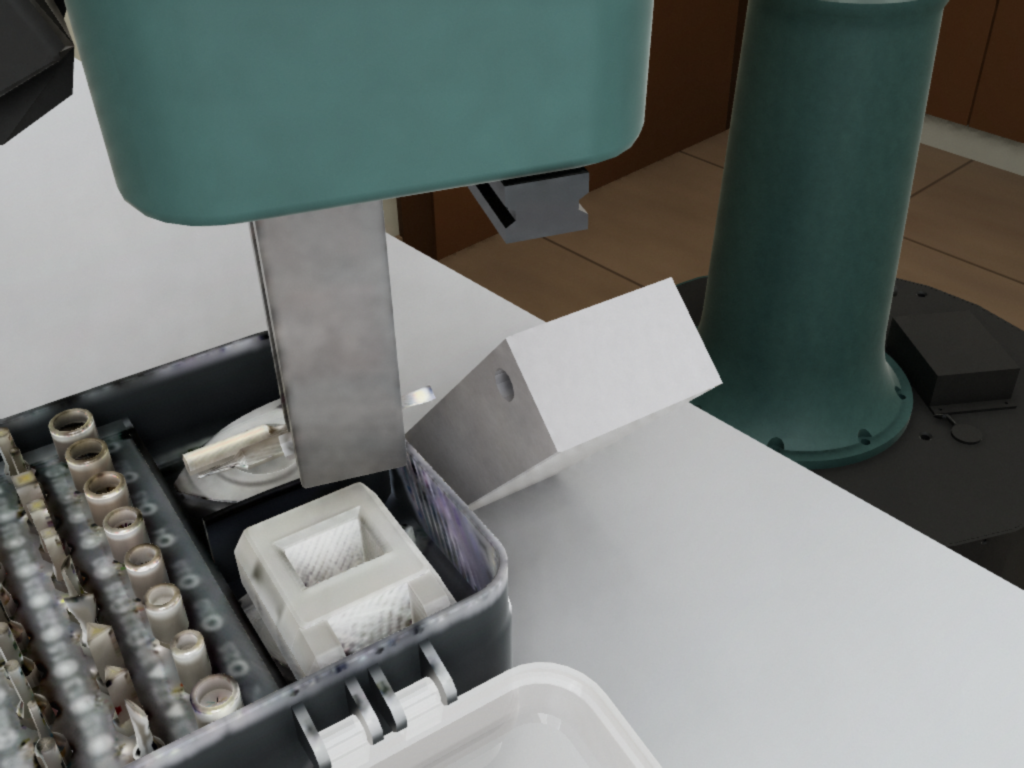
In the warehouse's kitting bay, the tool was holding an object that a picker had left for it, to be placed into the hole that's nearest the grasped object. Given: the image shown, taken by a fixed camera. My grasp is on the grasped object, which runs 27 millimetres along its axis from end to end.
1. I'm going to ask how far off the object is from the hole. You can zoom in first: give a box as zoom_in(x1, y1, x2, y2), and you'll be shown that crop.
zoom_in(370, 250, 570, 450)
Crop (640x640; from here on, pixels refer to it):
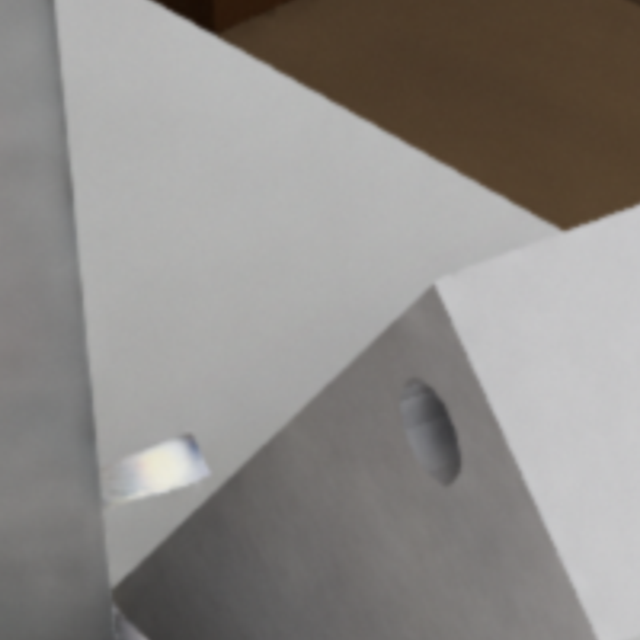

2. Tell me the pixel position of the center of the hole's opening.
(430, 431)

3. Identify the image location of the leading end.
(199, 451)

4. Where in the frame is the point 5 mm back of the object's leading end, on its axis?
(113, 485)

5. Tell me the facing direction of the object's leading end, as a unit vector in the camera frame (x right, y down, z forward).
[0.93, -0.36, 0.11]

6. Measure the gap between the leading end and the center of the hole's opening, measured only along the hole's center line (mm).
12.9

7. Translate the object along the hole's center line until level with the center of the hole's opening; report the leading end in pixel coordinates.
(402, 375)

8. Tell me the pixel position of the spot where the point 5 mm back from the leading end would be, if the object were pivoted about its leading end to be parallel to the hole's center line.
(118, 482)

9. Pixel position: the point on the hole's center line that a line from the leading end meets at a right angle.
(227, 509)

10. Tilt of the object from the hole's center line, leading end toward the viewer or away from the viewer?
toward

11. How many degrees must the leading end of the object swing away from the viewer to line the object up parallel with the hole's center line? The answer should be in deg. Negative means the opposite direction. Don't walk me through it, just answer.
19

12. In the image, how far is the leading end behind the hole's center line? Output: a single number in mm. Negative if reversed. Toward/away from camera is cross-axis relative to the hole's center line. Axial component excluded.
0.8

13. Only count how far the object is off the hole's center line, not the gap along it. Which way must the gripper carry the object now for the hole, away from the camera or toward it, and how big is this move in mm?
Toward the camera, 0.8 mm.

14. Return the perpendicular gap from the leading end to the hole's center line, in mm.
3.6
